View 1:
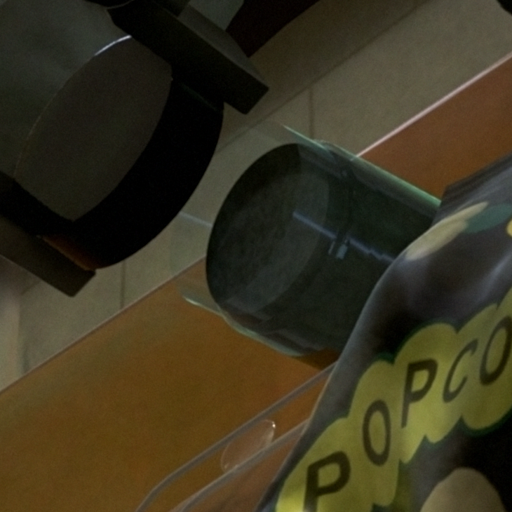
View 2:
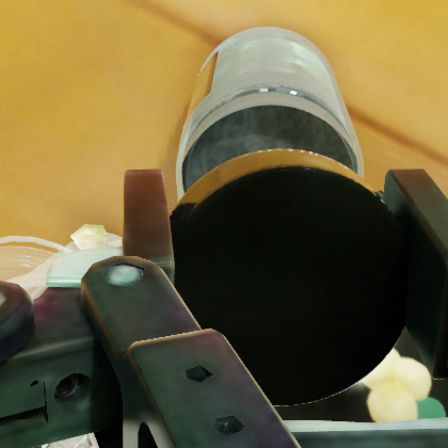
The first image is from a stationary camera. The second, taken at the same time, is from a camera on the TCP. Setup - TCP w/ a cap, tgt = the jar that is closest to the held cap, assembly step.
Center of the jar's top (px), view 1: (265, 227)
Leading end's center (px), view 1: (139, 167)
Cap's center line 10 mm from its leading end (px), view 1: (101, 140)
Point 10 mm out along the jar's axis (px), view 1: (227, 208)
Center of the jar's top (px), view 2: (269, 182)
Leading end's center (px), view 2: (276, 265)
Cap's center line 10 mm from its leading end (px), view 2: (285, 285)
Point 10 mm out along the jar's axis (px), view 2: (270, 198)
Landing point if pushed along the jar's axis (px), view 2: (273, 201)
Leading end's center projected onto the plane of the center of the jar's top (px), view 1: (275, 235)
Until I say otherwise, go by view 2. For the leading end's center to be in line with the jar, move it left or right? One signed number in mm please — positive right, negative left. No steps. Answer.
-1
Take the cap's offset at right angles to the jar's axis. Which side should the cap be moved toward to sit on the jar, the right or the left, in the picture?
left
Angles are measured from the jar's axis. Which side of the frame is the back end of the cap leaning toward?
Right
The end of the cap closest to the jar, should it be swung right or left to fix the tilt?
It should be swung right.
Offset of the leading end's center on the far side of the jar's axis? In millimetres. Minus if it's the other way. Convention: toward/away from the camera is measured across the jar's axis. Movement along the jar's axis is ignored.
4
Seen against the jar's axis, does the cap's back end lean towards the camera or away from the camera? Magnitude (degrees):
Towards, 3°
